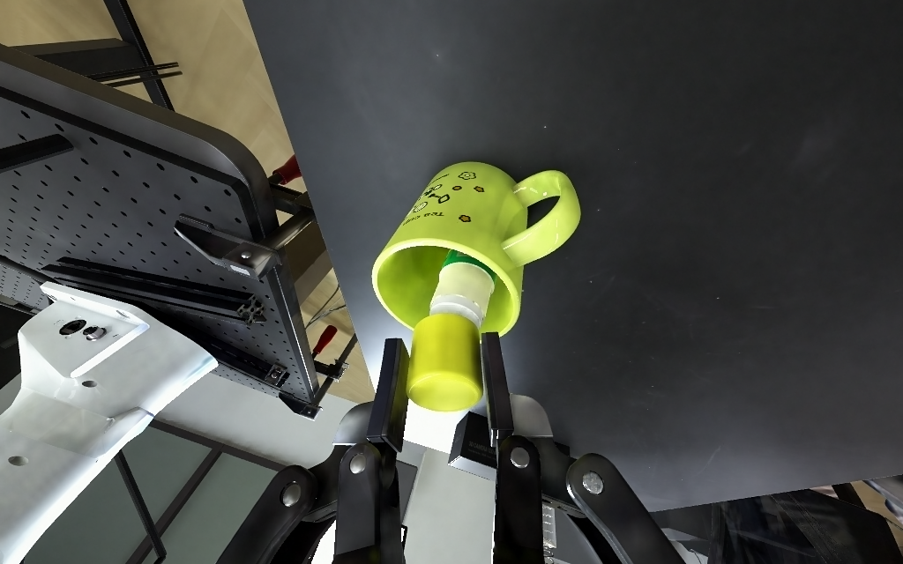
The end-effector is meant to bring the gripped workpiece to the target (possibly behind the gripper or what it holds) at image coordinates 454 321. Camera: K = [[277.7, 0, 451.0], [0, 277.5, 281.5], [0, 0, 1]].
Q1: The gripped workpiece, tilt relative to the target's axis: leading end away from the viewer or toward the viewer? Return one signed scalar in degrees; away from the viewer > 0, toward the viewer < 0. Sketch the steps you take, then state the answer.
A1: If it were straight, the gripped workpiece would be seen about 58° from end-on
It's seen about 52° from end-on
Its tail end leans 58 - 52 = 6° toward the viewer, so its leading end points away from the viewer
Final answer: 6
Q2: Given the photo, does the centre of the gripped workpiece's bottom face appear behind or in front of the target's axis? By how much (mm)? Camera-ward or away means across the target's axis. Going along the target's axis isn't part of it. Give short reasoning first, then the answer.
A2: Leading end at (446, 335), target at (454, 321)
Gap along the axis ≈ 5.1 mm
Pushed straight on, it lands at (449, 326)
Its miss has a component of 6.4 px away from the viewer
Scale that way ≈ 1.21 px/mm
Offset = 6.4 / 1.21 = 5.3 mm
Final answer: 5.3 mm behind
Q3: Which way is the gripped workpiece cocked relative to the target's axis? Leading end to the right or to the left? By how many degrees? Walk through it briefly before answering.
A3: Leading end at (446, 335)
20 mm back along its center line: (445, 374)
If it were straight, that would be at (433, 374)
The difference has a component of 10.7 px to the right
At about 2.41 px/mm, that's 10.7 / 2.41 = 4.4 mm
Its tail end leans asin(4.4 / 20) = 13° that way, so its leading end points to the left
Final answer: 13 deg left
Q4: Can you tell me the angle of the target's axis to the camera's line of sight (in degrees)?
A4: 55
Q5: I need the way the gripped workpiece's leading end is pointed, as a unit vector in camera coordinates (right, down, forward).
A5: [0.01, -0.65, 0.76]
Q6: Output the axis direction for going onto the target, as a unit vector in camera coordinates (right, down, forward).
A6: [0.25, -0.69, 0.68]
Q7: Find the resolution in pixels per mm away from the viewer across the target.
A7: 1.3
